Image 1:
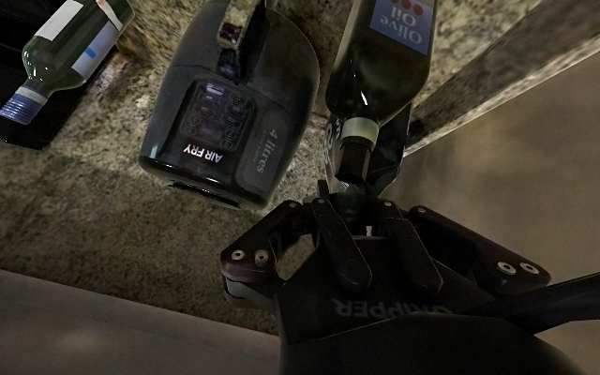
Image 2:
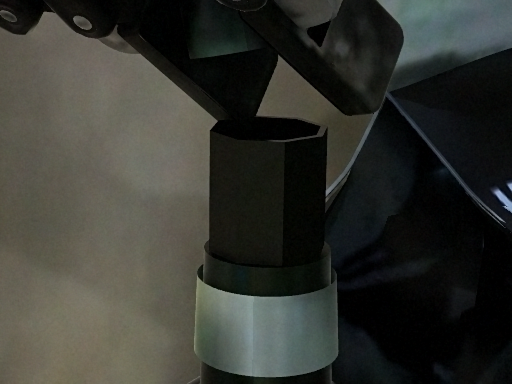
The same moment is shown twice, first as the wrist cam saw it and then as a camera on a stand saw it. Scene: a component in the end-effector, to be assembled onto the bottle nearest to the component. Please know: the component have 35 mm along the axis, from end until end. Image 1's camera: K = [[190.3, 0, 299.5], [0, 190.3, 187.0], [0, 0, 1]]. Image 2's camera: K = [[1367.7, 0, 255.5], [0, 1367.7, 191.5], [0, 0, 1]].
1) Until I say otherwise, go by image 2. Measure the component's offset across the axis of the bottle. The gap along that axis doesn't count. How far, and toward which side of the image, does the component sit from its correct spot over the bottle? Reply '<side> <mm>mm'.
left 1.6mm
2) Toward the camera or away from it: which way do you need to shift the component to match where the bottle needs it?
Away
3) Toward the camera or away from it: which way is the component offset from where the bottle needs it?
Toward
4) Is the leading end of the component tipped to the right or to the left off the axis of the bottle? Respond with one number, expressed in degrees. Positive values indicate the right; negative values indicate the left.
11
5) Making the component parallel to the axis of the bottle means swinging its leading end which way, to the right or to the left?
Left
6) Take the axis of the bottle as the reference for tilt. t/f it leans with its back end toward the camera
false
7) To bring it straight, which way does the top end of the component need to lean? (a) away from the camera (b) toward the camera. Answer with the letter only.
b
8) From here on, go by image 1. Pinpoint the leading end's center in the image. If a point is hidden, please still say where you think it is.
(344,197)
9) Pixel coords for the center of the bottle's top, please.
(349,178)
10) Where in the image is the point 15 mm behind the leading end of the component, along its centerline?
(345,216)
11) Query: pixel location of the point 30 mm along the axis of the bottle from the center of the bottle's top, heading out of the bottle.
(341,212)
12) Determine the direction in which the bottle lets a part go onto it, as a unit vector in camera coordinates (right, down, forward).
[0.27, -0.92, 0.27]
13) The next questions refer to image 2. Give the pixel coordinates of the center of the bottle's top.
(269,128)
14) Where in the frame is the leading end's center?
(263,45)
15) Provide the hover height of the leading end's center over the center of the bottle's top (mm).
18.1
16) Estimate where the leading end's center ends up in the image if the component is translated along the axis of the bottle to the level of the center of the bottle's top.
(261,131)
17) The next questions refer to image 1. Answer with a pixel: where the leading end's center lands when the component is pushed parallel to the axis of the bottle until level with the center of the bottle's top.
(349,177)
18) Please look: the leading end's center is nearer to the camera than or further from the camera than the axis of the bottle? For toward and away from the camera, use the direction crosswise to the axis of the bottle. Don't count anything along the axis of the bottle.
Nearer
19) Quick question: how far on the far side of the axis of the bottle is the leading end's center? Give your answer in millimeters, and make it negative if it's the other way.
-3.4
